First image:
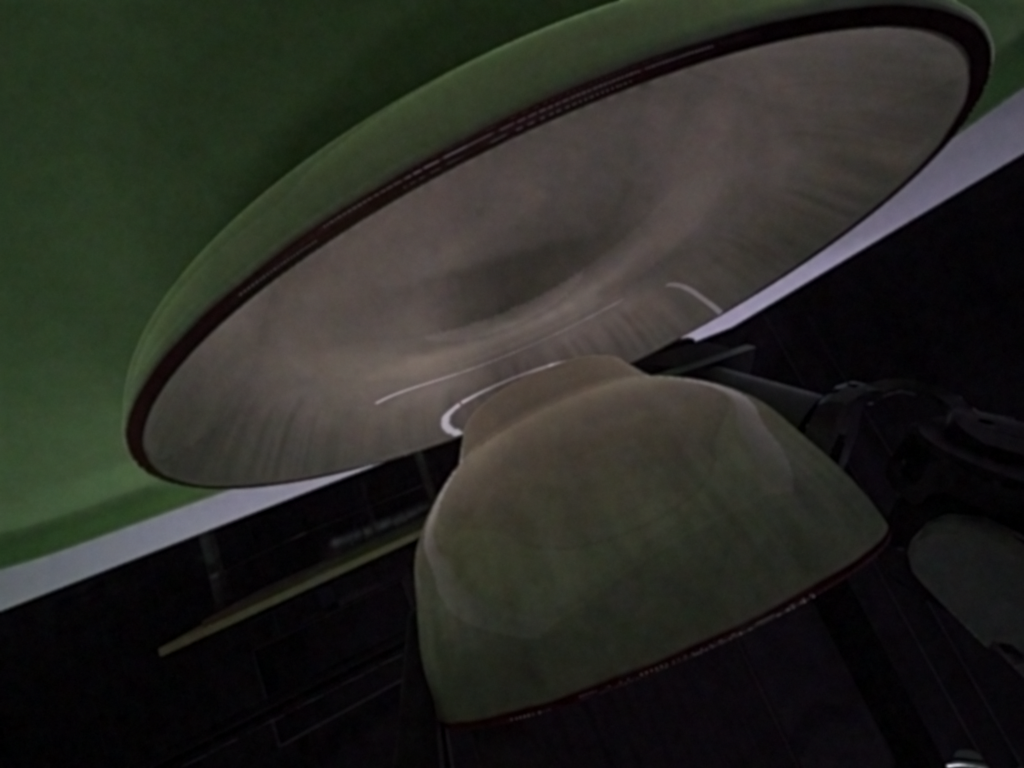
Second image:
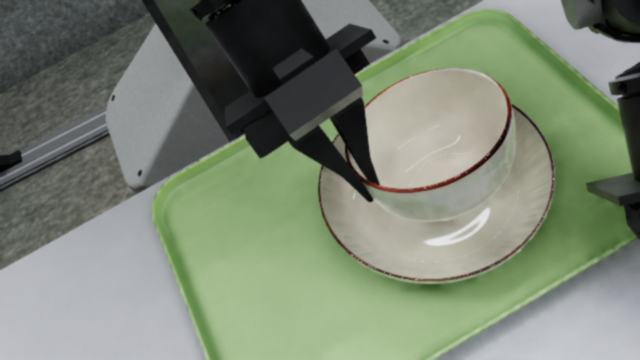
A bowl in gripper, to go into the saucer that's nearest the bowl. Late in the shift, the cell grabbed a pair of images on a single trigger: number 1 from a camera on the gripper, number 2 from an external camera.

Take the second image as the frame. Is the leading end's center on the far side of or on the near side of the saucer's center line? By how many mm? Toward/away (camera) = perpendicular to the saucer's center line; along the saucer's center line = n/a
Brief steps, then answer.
The second image: leading end at (450, 189), saucer at (430, 173)
The first image: leading end at (546, 405), saucer at (552, 360)
Let g be the gap along the axis, d the offset away from the second image's camera, and s the offset to the right in the second image
s ≈ 12.4 mm
In the second image it looks -14.5 mm out along the axis: 0.55 g + 0.84 d - 0.02 s = -14.5
In the first image it looks 12.7 mm out along the axis: 0.98 g - 0.13 d + 0.14 s = 12.7
Solving: g = 8.2 mm, d = -22.4 mm
Answer: 22.4 mm to the near side
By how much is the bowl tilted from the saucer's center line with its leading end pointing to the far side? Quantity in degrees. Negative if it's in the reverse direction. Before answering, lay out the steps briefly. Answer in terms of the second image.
Leading end at (450, 189)
50 mm back along its center line: (431, 144)
If it were straight, that would be at (444, 151)
The difference has a component of 10.9 px to the far side
At about 1.2 px/mm, that's 10.9 / 1.2 = 9.1 mm
Its tail end leans asin(9.1 / 50) = 10° that way, so its leading end points to the near side
Answer: -10
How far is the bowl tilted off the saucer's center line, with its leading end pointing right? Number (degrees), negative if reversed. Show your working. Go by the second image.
Leading end at (450, 189)
50 mm back along its center line: (431, 144)
If it were straight, that would be at (444, 151)
The difference has a component of 12.3 px left
At about 1.5 px/mm, that's 12.3 / 1.5 = 8.2 mm
Its tail end leans asin(8.2 / 50) = 9° that way, so its leading end points right
Answer: 9
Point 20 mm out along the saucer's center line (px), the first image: (583, 426)
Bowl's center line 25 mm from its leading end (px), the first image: (577, 474)
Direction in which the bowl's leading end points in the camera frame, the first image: [-0.36, -0.83, 0.42]
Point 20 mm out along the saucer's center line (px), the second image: (428, 159)
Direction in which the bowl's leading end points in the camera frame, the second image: [0.40, 0.64, 0.66]
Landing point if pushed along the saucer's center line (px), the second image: (451, 195)
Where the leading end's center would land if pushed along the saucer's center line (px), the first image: (536, 383)
